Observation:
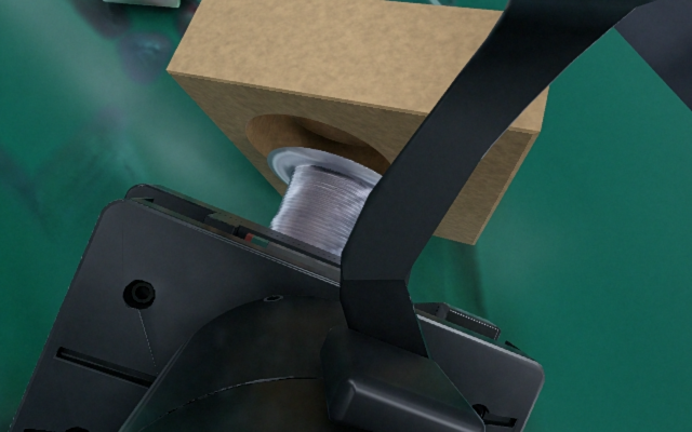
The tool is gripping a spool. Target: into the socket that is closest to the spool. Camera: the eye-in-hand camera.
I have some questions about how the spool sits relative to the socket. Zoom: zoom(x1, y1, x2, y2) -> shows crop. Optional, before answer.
zoom(150, 0, 520, 370)
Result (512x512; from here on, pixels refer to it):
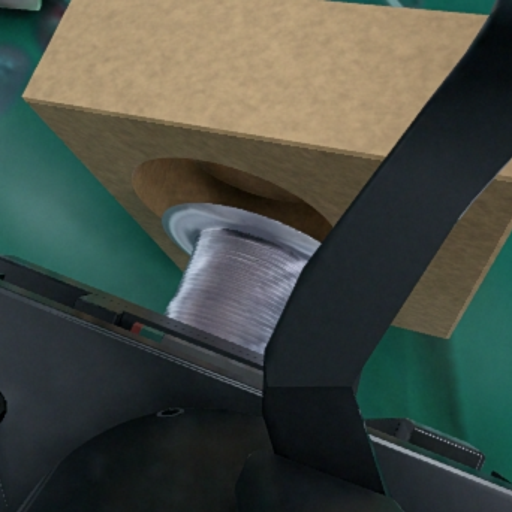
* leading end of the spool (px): [259, 257]
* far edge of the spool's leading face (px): [246, 284]
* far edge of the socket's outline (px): [226, 251]
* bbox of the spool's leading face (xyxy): [163, 199, 359, 301]
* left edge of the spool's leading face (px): [162, 217]
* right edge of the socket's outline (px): [334, 255]
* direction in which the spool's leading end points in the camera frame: [0.34, -0.90, 0.28]
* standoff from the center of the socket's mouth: 7 mm
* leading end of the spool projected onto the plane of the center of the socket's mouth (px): [265, 238]
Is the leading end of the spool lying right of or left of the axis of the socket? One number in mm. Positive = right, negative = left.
11
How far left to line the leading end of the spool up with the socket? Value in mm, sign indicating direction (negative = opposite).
11
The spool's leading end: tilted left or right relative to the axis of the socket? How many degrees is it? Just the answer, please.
3° right
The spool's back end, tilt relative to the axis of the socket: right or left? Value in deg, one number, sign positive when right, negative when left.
-3
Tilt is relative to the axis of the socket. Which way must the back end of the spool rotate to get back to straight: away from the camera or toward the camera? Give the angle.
Away from the camera, 2°
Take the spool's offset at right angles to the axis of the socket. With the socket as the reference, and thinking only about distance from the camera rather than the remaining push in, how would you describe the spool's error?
Further from the camera than the target
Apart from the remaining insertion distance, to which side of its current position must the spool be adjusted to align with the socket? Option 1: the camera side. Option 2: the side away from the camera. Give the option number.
1
